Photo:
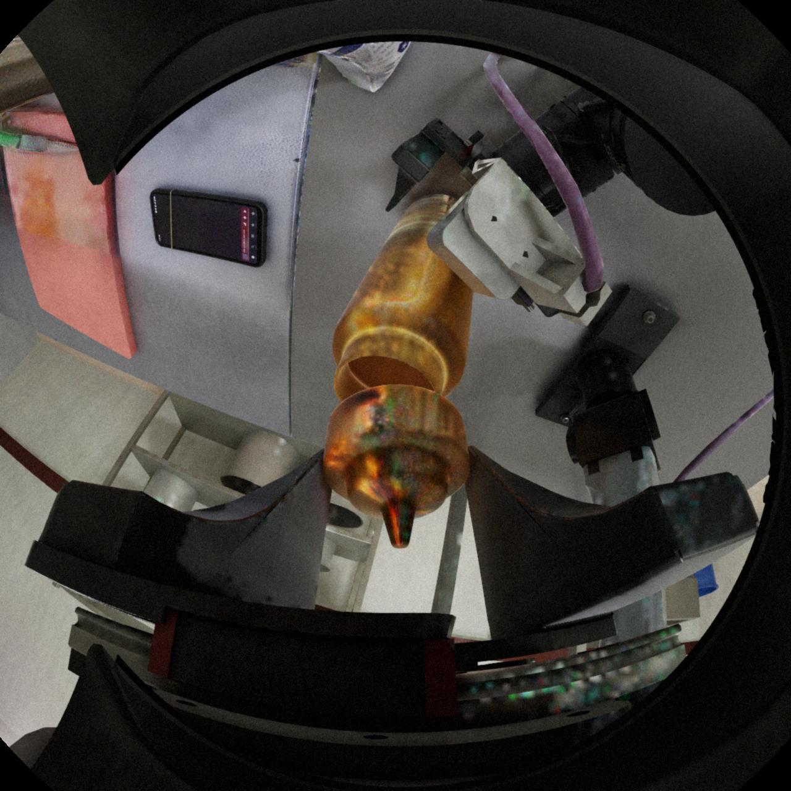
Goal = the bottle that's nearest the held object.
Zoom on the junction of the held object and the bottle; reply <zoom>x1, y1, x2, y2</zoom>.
<zoom>260, 320, 550, 610</zoom>
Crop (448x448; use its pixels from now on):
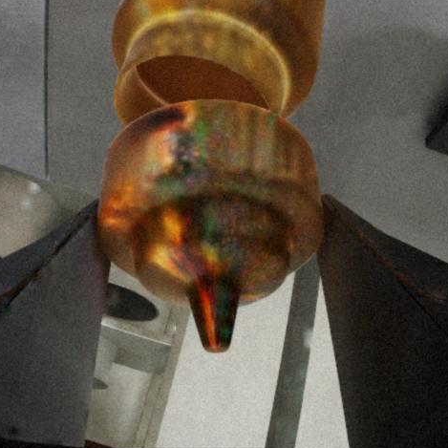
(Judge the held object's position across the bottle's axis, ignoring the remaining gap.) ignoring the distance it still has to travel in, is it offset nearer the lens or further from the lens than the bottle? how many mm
nearer the lens, 4.2 mm
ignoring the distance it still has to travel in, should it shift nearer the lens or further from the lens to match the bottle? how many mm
further from the lens, 4.2 mm
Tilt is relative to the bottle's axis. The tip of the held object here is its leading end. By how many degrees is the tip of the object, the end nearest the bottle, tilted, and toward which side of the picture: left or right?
12° to the left
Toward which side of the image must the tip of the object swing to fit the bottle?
Right
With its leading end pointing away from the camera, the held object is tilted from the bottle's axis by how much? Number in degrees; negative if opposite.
+6
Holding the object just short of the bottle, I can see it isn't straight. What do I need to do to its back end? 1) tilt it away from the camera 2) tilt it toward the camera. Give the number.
1
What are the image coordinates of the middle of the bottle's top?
(192, 117)
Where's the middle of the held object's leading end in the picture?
(209, 176)
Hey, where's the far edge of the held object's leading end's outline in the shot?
(192, 235)
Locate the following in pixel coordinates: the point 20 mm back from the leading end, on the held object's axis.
(210, 238)
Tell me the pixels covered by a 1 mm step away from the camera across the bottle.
2.2
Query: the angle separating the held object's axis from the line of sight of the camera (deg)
50
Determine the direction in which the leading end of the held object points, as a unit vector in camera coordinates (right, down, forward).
[-0.02, -0.69, 0.72]
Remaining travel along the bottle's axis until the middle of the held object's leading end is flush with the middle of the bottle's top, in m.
0.0221 m
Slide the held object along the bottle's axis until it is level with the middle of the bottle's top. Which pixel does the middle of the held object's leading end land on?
(225, 117)
